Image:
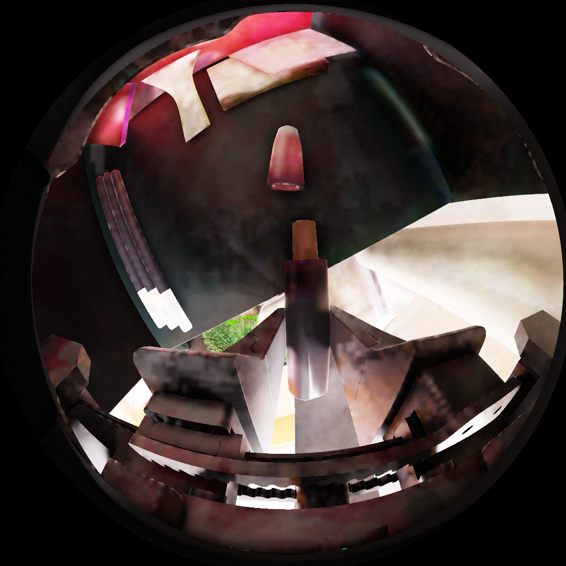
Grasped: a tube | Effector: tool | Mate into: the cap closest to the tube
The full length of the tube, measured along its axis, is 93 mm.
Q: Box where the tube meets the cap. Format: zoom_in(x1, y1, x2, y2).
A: zoom_in(250, 150, 390, 290)
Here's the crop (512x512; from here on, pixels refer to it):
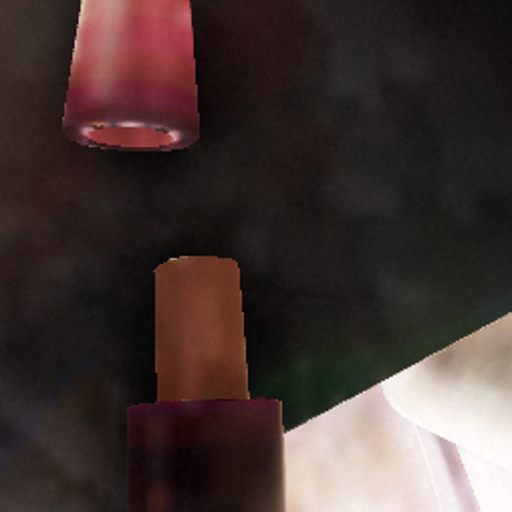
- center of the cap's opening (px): (130, 137)
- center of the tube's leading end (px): (196, 264)
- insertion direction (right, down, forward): [0.05, -0.97, -0.22]
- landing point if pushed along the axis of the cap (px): (201, 138)
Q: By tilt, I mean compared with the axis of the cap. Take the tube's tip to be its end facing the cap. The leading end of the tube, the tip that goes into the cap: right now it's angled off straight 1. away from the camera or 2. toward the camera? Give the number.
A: 1
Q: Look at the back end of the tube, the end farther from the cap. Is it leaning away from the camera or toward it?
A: Toward it
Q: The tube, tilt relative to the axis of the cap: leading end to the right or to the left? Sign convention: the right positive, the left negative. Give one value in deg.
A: -5.7
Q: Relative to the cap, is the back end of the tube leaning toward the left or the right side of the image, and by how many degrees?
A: Toward the right side, 5.7 degrees
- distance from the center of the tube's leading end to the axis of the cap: 9.9 mm
